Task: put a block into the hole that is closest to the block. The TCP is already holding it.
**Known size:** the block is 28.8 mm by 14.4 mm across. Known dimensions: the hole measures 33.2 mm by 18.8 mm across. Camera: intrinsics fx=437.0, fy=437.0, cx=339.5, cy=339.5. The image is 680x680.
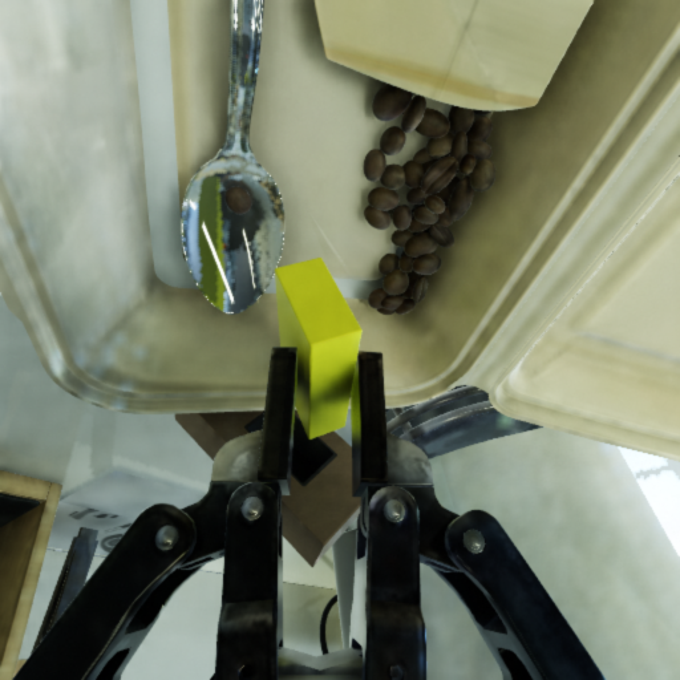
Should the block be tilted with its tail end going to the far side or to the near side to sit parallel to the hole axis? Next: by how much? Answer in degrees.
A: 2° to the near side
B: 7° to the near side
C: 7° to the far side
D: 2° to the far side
C
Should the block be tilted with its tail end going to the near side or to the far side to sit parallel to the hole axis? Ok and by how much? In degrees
7° to the far side
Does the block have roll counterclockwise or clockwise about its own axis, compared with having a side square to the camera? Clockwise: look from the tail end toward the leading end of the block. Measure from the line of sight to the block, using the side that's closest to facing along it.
counterclockwise
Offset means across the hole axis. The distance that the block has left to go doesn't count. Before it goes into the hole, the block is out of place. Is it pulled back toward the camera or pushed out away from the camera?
Pushed out
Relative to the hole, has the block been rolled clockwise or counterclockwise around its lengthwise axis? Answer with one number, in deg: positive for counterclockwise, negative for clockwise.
-24
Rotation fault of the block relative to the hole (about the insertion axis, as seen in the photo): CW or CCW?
CW
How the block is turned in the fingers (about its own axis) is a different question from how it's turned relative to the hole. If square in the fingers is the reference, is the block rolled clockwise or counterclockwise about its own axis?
counterclockwise
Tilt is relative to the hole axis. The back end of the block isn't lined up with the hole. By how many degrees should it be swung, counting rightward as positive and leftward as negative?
+6°
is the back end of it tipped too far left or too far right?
left
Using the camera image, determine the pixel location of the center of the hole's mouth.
(290, 441)
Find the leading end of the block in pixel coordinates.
(312, 400)
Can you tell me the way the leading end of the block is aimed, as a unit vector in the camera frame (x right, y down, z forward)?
[-0.07, 0.58, 0.81]
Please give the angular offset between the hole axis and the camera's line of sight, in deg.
29
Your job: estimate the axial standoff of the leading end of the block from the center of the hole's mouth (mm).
29
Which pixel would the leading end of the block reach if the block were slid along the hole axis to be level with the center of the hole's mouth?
(302, 438)
